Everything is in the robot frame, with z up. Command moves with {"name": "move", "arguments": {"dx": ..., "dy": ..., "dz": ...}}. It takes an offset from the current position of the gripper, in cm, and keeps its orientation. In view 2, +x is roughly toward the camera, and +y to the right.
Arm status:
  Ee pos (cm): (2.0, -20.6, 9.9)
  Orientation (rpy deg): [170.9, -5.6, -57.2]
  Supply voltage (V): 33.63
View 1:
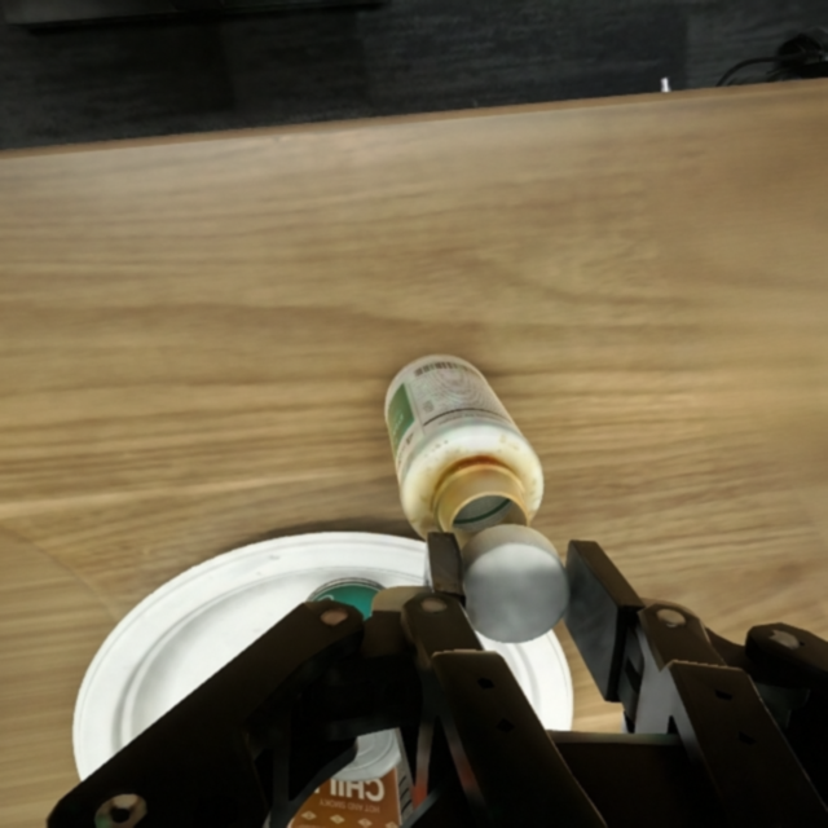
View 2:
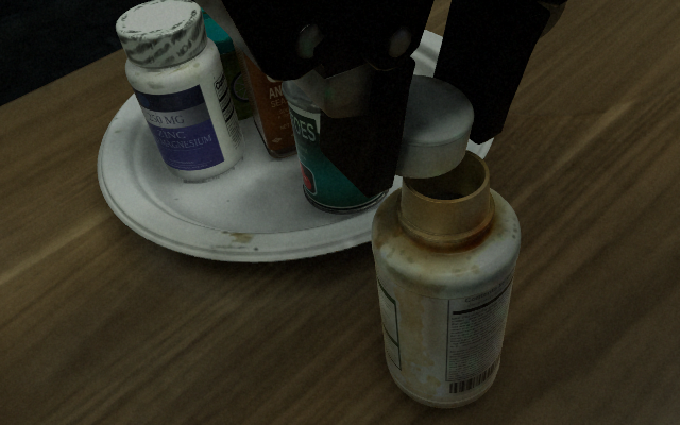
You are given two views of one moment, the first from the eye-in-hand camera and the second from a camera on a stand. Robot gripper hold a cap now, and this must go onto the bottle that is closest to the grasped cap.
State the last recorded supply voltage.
33.63 V
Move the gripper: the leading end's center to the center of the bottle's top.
{"name": "move", "arguments": {"dx": 0.5, "dy": 0.8, "dz": -0.8}}
